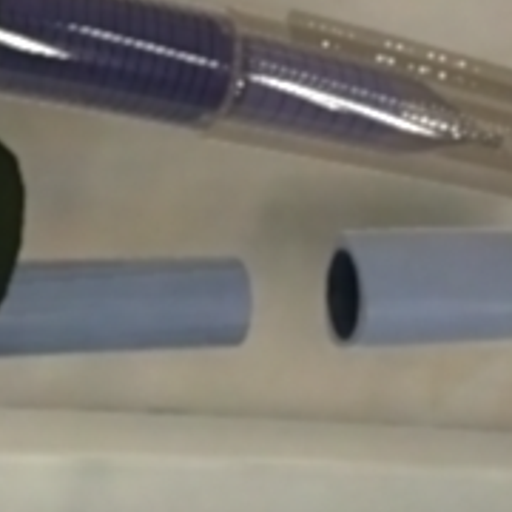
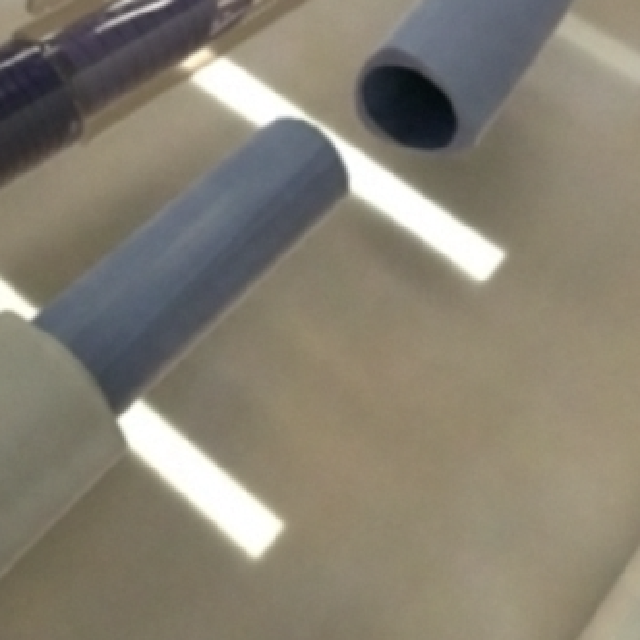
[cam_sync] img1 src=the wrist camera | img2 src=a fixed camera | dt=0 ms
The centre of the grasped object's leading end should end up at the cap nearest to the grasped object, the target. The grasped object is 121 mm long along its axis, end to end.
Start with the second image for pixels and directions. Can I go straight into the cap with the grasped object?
Not yet. Tilt the grasped object's tail end 6.5 degrees to the right and 3.4 degrees away from the viewer, pivoting on its leading end. Move the grasped object 4 mm to the right and 3 mm away from the viewer. Then slide it straight in.
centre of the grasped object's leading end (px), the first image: [233, 301]
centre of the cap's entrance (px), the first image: [342, 294]
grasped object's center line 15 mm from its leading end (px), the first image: [88, 305]
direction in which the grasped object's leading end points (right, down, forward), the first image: [0.97, -0.04, 0.25]
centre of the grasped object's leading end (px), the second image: [305, 161]
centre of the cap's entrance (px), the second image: [408, 108]
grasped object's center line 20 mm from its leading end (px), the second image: [139, 311]
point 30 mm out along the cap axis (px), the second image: [220, 347]
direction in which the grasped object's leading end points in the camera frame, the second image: [0.63, -0.56, 0.53]
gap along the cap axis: 13 mm
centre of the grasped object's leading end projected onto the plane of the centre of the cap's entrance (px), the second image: [385, 66]
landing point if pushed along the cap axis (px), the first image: [359, 296]
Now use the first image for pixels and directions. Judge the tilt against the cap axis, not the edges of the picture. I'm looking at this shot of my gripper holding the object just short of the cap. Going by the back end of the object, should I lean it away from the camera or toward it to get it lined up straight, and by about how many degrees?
Away from the camera, 7.3°
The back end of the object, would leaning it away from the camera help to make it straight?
Yes
